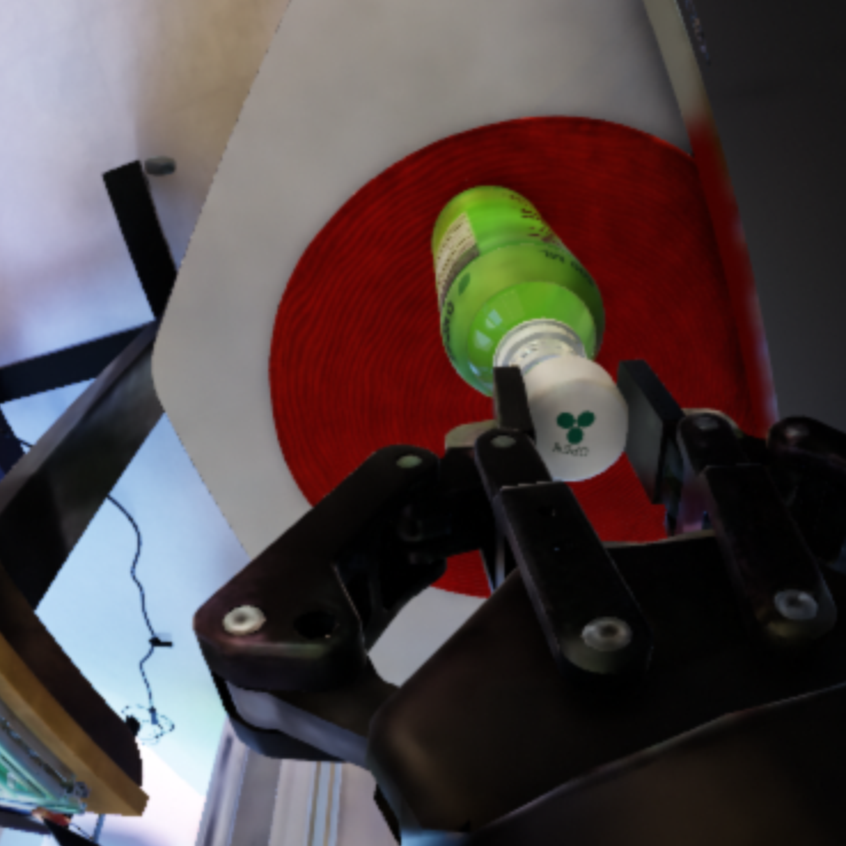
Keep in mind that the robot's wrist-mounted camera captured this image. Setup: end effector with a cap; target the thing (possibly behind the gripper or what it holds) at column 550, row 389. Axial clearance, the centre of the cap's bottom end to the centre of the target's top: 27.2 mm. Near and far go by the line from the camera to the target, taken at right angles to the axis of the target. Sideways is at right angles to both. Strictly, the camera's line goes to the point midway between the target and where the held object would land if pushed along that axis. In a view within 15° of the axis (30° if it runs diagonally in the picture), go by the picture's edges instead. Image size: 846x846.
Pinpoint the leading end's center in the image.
(564, 405)
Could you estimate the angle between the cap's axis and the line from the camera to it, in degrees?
26°
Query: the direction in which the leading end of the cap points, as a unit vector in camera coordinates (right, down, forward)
[0.00, -0.25, 0.97]
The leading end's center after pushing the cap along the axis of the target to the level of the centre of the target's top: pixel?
(546, 364)
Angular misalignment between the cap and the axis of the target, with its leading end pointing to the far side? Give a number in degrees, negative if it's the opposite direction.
6
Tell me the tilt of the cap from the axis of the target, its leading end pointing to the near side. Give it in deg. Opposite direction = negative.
-6
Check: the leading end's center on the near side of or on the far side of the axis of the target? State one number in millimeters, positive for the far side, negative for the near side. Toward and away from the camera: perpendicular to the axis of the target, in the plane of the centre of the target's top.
-9.0
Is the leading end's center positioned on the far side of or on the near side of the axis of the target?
near side
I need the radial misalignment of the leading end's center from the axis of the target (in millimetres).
9.1 mm
